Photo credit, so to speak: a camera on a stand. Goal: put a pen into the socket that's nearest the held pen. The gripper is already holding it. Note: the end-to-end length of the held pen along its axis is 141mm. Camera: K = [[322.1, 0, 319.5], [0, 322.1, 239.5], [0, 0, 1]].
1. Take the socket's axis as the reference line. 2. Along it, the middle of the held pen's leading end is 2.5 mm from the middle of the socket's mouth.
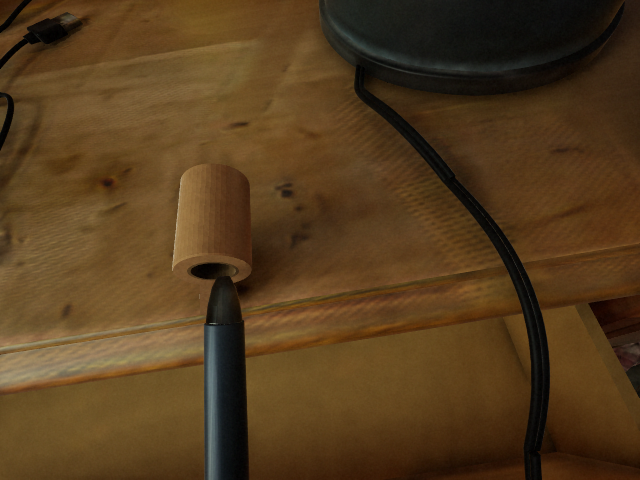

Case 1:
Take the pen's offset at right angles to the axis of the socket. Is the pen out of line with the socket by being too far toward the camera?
Yes

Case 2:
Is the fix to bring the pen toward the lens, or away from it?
Away from the lens, 3.1 mm.

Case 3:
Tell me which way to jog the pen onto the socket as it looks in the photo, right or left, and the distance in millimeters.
Left, 2.6 millimeters

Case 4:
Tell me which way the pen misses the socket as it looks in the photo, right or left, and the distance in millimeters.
Right, 2.6 millimeters

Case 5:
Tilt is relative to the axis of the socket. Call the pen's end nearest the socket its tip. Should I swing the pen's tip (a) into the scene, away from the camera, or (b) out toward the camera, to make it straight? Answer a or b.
a

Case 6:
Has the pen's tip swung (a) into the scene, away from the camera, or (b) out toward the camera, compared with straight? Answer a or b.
b

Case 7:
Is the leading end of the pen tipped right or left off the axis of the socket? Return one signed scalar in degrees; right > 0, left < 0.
-2

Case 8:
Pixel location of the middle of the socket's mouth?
(213, 271)

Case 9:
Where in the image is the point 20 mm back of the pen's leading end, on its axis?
(224, 353)

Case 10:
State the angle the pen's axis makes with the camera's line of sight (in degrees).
82

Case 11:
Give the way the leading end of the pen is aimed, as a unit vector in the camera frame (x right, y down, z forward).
[-0.08, -0.97, 0.22]

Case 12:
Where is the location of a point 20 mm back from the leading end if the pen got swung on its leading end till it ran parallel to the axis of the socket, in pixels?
(222, 352)

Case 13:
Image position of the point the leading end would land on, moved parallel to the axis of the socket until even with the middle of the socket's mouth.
(223, 267)

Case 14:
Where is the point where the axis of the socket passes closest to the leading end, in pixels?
(213, 279)
